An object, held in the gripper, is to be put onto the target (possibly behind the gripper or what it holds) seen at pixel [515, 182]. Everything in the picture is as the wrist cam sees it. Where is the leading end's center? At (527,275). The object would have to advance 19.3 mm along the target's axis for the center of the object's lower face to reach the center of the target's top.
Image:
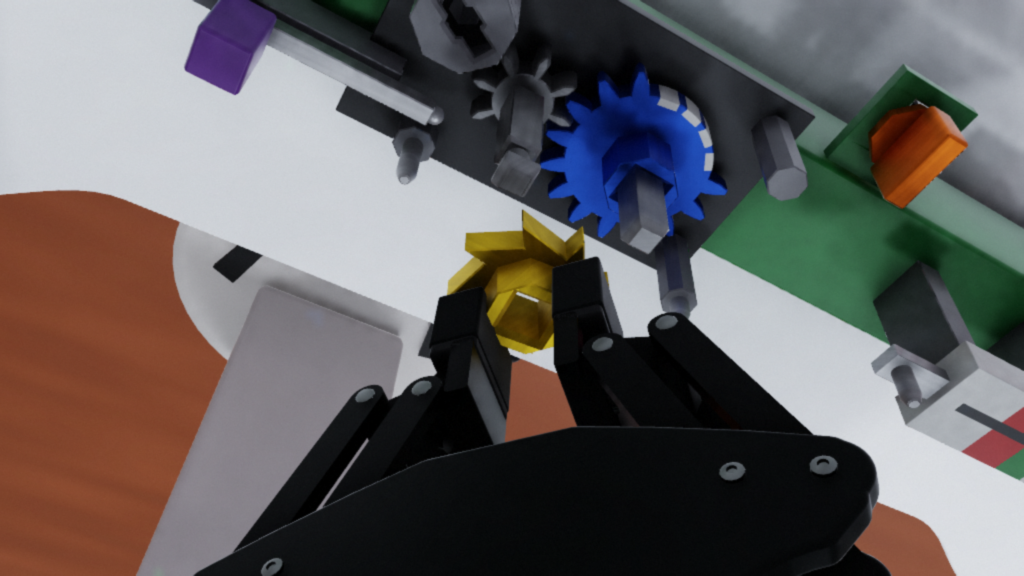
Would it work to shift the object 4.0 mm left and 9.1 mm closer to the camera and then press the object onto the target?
Not yet. Swing the object's tail end 3° left, pivoting on its leading end. Then make that move, and guide it straight on.
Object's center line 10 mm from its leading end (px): (528,307)
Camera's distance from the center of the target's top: 18.9 cm
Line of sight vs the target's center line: 33°
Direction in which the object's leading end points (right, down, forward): [0.00, -0.61, 0.79]
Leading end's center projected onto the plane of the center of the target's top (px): (531,219)
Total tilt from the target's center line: 3°
